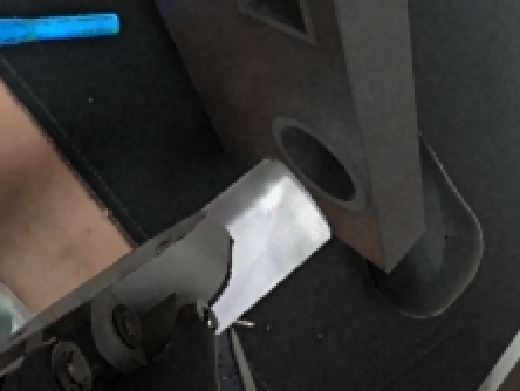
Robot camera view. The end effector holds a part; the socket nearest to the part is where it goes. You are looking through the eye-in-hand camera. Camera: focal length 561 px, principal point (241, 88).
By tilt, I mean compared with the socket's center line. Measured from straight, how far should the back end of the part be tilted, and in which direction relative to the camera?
8°, toward the camera

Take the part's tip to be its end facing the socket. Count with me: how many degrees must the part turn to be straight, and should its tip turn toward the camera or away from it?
8 degrees, away from the camera.

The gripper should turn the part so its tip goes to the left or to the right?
So the tip goes to the left.

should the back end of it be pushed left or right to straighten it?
right

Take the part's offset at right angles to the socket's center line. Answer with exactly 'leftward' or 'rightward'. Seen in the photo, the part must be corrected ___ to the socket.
leftward

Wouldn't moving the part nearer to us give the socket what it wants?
No

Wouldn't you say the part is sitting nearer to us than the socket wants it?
Yes
